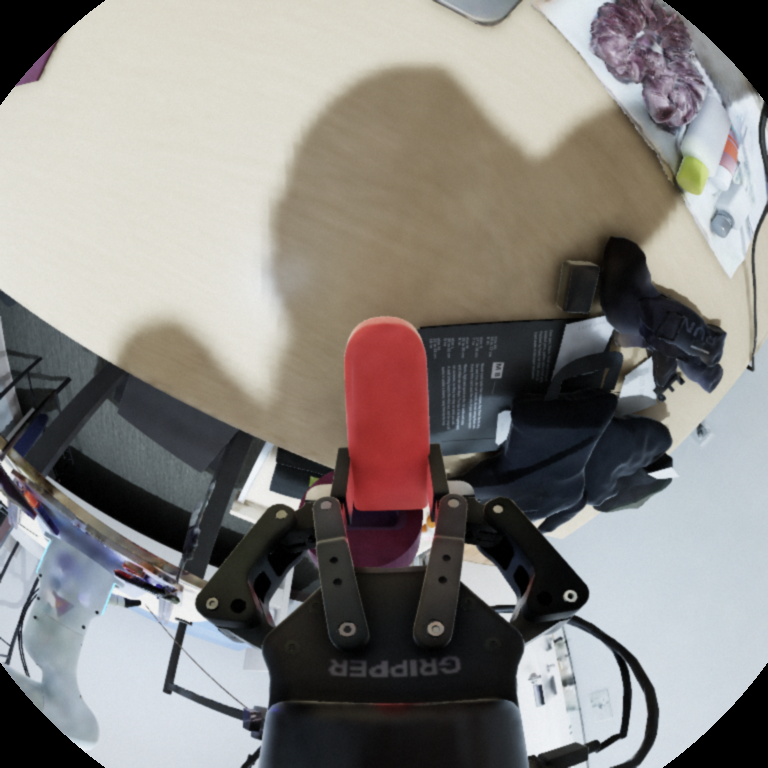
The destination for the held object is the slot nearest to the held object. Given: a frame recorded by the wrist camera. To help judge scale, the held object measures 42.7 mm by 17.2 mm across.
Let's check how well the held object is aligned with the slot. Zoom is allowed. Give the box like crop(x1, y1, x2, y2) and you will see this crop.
crop(230, 240, 560, 570)
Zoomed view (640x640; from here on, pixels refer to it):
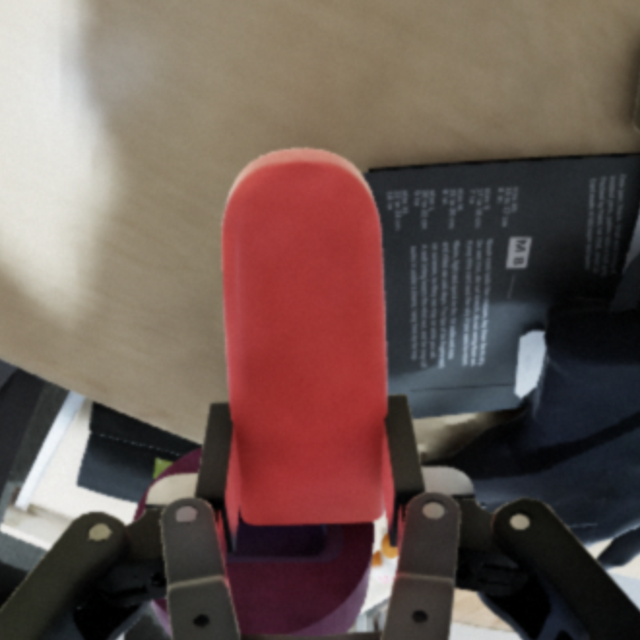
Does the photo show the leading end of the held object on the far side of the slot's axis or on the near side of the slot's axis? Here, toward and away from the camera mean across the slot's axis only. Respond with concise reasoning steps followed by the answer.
Leading end at (312, 503), slot at (250, 527)
Gap along the axis ≈ 13.2 mm
Pushed straight in, it lands at (312, 526)
Its miss has a component of 4.7 px to the near side
Scale that way ≈ 2.6 px/mm
Offset = 4.7 / 2.6 = 1.8 mm
Final answer: Near side
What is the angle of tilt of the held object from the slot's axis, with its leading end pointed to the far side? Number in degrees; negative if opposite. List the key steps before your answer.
Leading end at (312, 503)
50 mm back along its center line: (307, 372)
If it were straight, that would be at (309, 387)
The difference has a component of 16.6 px to the far side
At about 2.8 px/mm, that's 16.6 / 2.8 = 5.9 mm
Its tail end leans asin(5.9 / 50) = 7° that way, so its leading end points to the near side
Final answer: -7
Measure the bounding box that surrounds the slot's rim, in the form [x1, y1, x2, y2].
[175, 498, 326, 556]
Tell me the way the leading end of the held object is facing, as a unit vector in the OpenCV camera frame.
[0.03, 0.88, 0.47]
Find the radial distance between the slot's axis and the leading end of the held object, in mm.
19.7 mm
